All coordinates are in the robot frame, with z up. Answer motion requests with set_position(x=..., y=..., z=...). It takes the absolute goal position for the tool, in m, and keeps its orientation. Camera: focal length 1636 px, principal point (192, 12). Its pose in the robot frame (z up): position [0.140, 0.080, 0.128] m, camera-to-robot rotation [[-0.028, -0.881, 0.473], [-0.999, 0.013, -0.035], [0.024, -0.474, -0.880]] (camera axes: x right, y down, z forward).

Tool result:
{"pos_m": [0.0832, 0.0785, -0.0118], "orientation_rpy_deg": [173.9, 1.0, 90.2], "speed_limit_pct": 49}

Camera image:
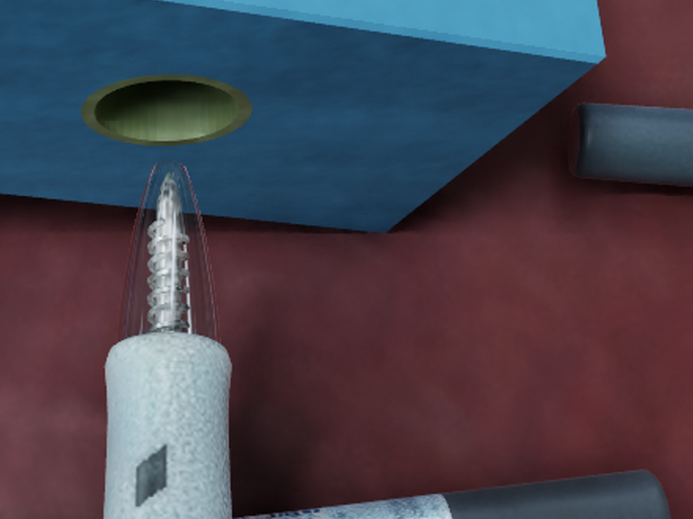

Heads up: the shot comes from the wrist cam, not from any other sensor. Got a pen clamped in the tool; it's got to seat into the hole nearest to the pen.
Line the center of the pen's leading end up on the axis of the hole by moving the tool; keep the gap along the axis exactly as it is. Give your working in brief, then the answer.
Now at [0.0832, 0.0785, -0.0118]
Move by [0.0000, 0.0000, -0.0053]
x: 0.0832 + 0.0000 = 0.0832
y: 0.0785 + 0.0000 = 0.0785
z: -0.0118 - 0.0053 = -0.0171
Answer: set_position(x=0.0832, y=0.0785, z=-0.0171)
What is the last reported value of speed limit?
49%
